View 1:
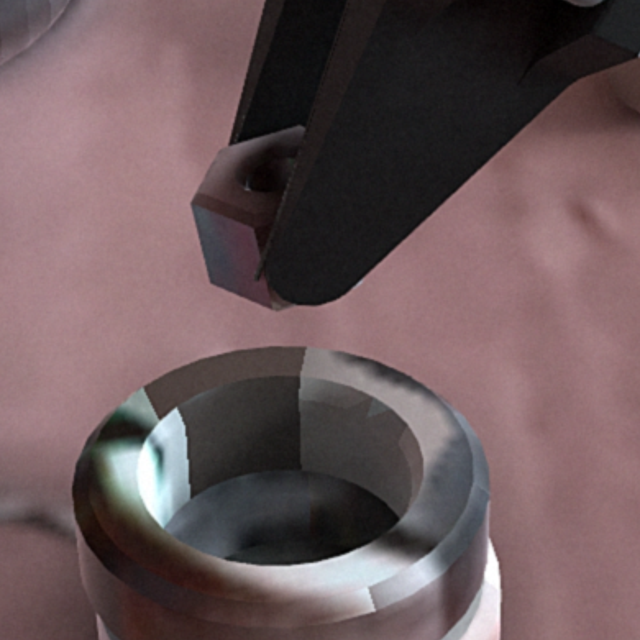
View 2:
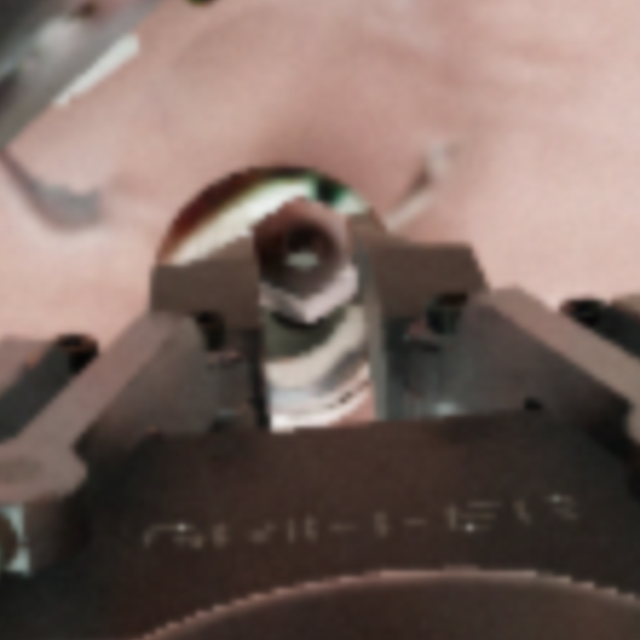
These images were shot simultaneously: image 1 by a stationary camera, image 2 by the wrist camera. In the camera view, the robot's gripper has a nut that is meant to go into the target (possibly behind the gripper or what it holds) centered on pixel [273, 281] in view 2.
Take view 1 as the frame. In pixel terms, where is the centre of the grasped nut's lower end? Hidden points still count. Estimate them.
[298, 264]

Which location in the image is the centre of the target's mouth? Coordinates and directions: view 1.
[279, 466]

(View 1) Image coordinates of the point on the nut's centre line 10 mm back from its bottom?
[277, 168]

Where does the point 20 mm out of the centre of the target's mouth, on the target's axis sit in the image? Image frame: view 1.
[273, 291]

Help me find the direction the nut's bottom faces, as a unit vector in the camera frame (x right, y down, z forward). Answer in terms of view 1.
[0.20, 0.81, 0.56]

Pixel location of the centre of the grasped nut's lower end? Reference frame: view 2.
[302, 273]

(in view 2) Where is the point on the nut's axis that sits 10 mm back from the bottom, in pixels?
[302, 245]

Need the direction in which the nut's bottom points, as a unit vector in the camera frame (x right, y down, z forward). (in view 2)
[0.04, 0.53, 0.85]

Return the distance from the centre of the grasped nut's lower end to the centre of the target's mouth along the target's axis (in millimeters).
17.8

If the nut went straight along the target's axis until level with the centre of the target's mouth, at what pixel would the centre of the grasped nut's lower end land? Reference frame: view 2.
[314, 301]

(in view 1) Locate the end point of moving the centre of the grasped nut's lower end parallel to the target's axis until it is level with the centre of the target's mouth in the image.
[303, 418]

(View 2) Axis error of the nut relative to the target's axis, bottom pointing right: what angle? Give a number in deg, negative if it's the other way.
-6

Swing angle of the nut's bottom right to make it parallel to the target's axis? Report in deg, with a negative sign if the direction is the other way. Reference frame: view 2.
6

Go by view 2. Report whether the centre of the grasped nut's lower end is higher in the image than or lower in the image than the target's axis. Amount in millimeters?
3.3 mm lower

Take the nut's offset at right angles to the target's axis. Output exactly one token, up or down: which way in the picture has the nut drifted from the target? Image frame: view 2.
down

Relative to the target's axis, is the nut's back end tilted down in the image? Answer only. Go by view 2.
No

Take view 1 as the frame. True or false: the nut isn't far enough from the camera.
False

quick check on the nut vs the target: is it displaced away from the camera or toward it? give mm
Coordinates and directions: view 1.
away from the camera, 6.6 mm
